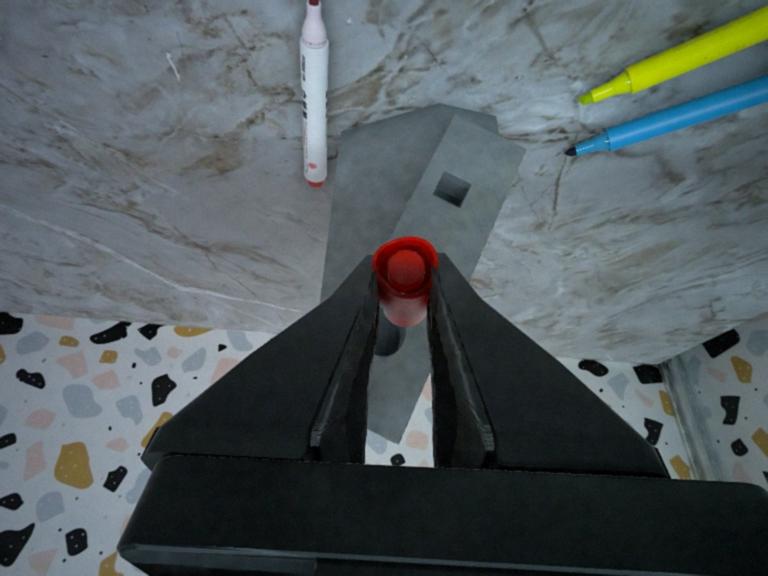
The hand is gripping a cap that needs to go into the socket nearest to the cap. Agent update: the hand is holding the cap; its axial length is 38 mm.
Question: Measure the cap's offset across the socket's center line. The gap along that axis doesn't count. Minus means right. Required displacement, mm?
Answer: 3 mm

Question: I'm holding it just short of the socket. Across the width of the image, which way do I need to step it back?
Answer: To the left.

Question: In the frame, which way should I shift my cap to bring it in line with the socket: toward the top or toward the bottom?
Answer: bottom

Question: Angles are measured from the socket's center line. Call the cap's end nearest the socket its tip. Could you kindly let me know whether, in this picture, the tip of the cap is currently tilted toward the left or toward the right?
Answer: The tip is tilted toward the right.

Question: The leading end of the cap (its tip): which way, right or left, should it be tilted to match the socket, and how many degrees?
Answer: Left, 10°

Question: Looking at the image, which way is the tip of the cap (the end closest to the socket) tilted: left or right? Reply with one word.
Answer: right
